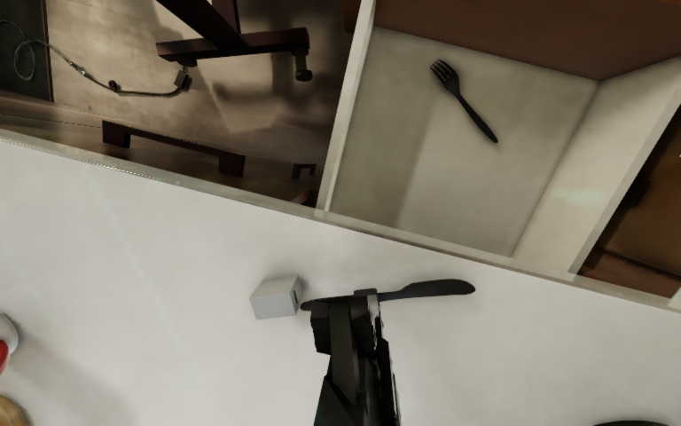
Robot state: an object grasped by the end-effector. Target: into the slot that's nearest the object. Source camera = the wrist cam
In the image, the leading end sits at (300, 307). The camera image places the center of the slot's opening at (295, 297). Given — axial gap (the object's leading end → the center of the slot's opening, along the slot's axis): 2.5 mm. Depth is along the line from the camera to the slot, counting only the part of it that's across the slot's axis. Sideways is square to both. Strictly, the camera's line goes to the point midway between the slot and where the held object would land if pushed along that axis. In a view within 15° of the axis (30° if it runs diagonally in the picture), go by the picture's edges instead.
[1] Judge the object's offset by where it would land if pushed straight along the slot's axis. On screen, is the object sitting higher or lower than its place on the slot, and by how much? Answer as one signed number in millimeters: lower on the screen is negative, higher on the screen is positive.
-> -9.3 mm
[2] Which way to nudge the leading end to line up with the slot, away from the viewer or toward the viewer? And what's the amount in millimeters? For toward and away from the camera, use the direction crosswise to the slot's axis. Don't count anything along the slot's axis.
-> Hard to tell from this view: probably between 12.0 mm toward and 1.0 mm toward. I'd look again from closer, or from another side.
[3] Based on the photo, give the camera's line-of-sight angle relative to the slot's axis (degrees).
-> 70 degrees
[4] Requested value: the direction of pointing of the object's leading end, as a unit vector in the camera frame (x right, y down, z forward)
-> [-0.98, 0.17, 0.10]
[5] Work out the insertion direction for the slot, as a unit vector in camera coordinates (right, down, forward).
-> [-0.98, 0.16, 0.10]
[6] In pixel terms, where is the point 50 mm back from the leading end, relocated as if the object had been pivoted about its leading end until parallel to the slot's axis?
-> (351, 300)
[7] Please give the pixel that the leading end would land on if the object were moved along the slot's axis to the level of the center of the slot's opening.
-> (297, 307)
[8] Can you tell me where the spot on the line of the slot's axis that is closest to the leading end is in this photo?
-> (298, 296)
